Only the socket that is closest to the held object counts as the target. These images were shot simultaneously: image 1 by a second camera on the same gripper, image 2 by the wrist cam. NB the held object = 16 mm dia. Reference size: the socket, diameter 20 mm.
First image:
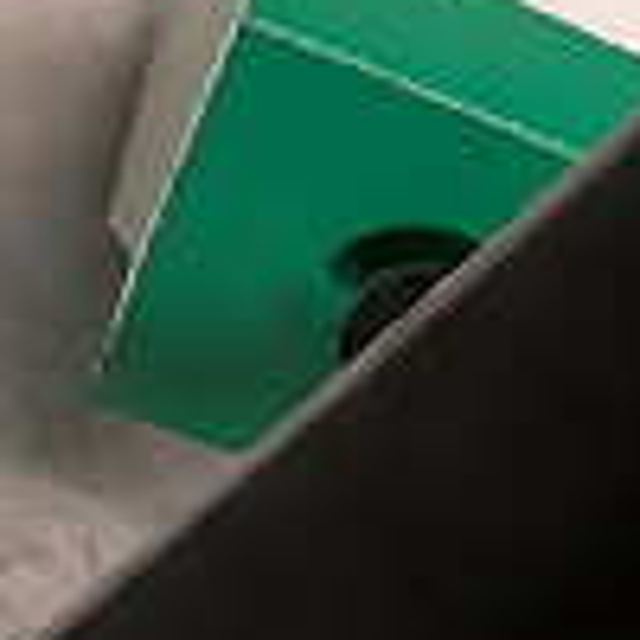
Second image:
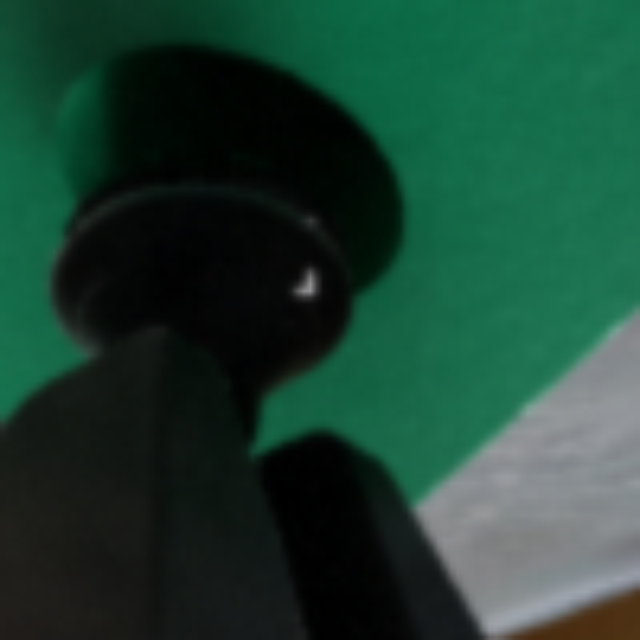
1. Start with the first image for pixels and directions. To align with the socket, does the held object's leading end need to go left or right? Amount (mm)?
left, 0.4 mm
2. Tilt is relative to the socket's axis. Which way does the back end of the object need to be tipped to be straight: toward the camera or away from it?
The back end needs to be tipped away from the camera.
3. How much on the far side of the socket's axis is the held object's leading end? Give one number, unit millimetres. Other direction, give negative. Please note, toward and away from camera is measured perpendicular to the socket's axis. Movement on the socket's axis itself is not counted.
0.0
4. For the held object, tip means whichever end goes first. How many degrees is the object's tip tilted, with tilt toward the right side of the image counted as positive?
-4.6°
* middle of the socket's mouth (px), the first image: (417, 308)
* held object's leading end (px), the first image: (420, 331)
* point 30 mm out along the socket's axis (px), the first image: (399, 556)
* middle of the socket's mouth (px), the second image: (227, 186)
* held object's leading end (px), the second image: (206, 234)
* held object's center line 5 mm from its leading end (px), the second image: (200, 309)
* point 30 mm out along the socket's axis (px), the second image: (14, 631)
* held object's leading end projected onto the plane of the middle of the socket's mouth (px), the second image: (226, 191)
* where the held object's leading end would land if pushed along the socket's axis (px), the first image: (421, 308)
